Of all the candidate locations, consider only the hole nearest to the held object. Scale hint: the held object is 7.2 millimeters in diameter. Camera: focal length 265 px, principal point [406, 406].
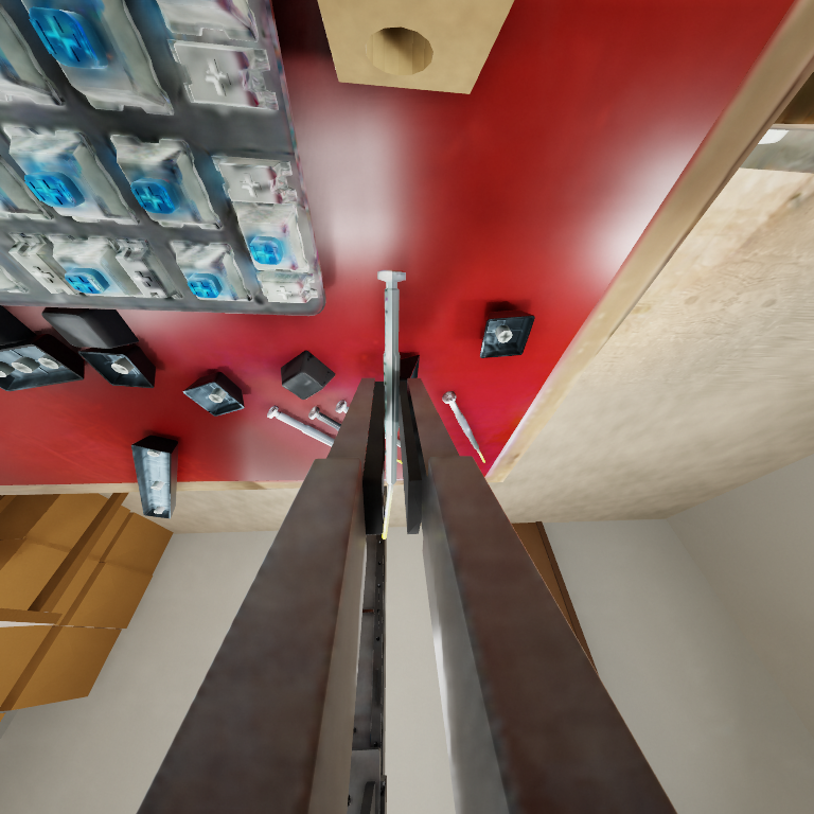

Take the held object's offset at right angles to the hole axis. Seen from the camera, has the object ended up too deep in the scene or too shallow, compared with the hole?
Too deep
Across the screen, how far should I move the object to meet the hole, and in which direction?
1 mm to the right
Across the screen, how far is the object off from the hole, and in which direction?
1 mm to the left
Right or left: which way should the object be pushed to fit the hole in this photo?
It should be pushed to the right.
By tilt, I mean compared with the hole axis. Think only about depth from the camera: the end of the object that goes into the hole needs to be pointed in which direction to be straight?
Toward the camera
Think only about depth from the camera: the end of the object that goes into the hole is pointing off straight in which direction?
Away from the camera
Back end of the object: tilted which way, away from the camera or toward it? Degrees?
Toward the camera, 3°
